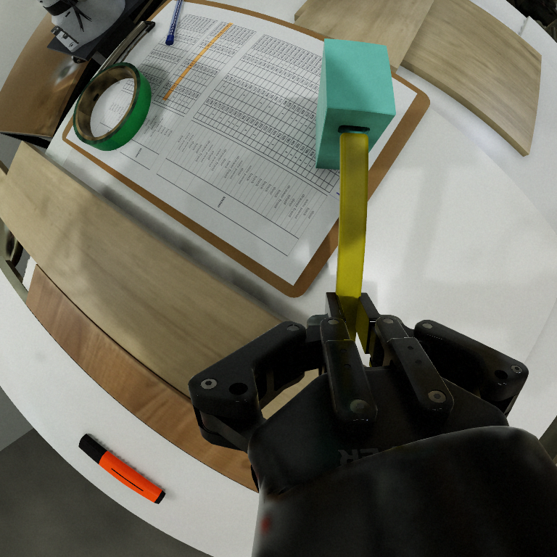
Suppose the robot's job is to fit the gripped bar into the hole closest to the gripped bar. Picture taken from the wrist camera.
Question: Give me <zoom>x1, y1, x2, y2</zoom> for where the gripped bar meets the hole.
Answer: <zoom>300, 90, 430, 220</zoom>
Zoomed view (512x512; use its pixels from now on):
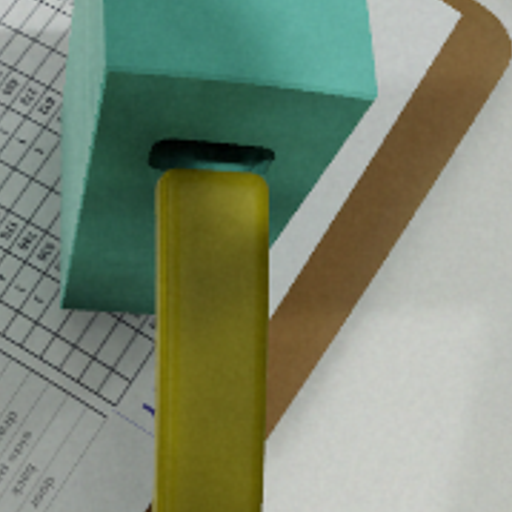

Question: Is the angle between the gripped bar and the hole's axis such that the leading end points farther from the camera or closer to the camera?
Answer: closer

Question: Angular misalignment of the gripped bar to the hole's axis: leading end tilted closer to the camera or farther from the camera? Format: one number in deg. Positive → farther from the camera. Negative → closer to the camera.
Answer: -14

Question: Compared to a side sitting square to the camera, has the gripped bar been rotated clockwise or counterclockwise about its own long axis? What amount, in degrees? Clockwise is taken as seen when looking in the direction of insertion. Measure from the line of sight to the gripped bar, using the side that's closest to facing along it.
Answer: clockwise, 10°

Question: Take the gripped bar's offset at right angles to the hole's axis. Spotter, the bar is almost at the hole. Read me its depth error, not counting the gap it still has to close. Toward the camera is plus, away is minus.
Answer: -2 mm

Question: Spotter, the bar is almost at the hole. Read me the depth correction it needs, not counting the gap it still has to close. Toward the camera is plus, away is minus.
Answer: +2 mm

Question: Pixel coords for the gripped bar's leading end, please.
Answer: [211, 172]

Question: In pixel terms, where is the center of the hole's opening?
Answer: [211, 158]

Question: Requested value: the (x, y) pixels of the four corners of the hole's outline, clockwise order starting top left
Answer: [154, 136], [280, 149], [262, 180], [144, 169]

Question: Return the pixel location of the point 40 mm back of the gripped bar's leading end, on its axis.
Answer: [208, 456]

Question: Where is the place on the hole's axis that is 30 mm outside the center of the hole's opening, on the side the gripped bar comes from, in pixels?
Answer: [215, 366]

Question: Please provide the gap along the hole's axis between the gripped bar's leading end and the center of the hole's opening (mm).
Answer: 1 mm

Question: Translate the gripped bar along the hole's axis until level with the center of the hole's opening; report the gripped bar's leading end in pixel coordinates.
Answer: [211, 165]

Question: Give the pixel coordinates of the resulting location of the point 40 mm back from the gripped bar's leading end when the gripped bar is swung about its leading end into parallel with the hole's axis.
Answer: [214, 453]

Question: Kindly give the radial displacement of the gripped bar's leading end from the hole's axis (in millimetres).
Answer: 2 mm
